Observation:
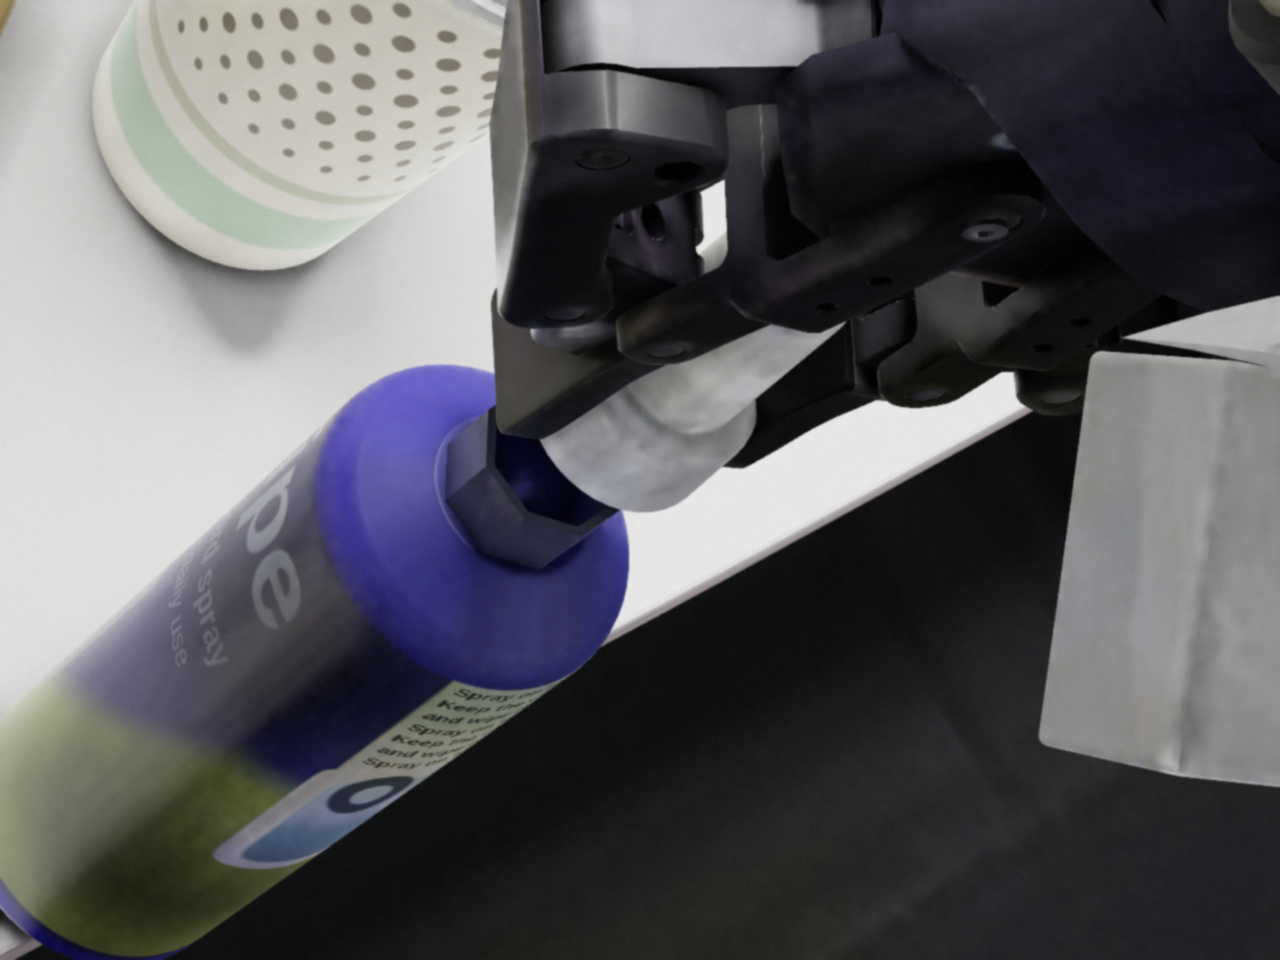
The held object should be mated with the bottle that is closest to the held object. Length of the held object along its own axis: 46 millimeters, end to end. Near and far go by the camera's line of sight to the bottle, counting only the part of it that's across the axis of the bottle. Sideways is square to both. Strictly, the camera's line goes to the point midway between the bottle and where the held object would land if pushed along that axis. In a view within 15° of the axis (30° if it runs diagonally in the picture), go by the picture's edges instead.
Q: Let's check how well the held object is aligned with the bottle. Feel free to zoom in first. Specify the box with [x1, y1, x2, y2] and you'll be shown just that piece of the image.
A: [350, 150, 760, 560]
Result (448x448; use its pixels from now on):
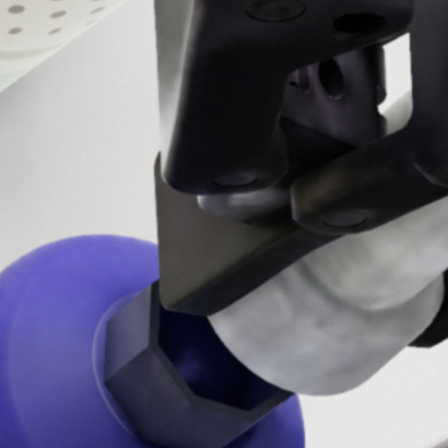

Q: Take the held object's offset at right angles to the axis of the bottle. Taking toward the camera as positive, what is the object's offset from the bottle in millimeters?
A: -5 mm

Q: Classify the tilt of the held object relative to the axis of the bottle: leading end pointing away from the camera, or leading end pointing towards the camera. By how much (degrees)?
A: away, 1 degree
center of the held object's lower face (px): (292, 293)
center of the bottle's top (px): (224, 337)
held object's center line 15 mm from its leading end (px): (354, 242)
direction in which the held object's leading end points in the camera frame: [-0.51, 0.41, 0.76]
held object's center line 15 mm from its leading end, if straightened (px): (355, 242)
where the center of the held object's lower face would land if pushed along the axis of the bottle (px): (255, 324)
